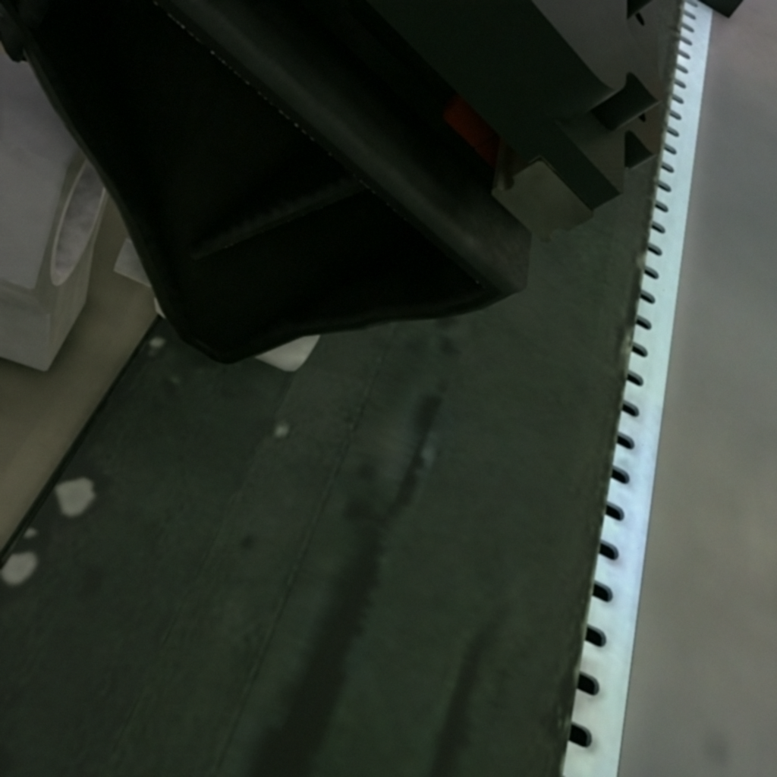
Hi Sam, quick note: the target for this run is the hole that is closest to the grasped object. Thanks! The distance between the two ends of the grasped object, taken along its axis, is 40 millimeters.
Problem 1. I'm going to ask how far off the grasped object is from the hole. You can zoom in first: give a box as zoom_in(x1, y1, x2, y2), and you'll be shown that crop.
zoom_in(0, 140, 300, 440)
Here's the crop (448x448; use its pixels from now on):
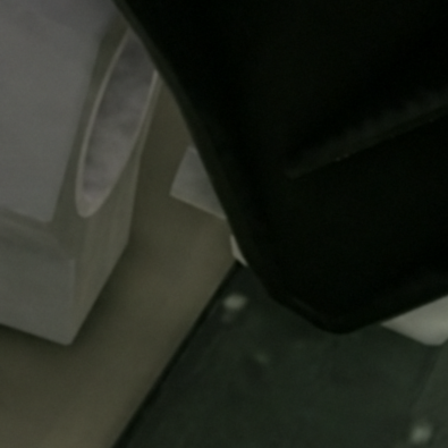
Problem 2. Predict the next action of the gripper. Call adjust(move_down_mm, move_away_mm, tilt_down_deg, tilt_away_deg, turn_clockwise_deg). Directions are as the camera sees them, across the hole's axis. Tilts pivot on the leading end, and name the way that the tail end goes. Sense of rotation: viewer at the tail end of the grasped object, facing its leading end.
adjust(-2.1, -4.8, -5, -5, 0)
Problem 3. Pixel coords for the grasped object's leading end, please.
(189, 152)
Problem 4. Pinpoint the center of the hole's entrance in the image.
(122, 109)
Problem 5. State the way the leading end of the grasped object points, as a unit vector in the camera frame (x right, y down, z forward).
[-0.88, -0.39, -0.28]
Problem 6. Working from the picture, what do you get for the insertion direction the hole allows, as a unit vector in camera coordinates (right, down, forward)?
[-0.92, -0.33, -0.20]
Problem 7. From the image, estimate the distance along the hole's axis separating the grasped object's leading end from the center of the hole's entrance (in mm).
8.3 mm
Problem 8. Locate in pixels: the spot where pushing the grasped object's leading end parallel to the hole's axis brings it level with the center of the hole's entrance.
(125, 128)
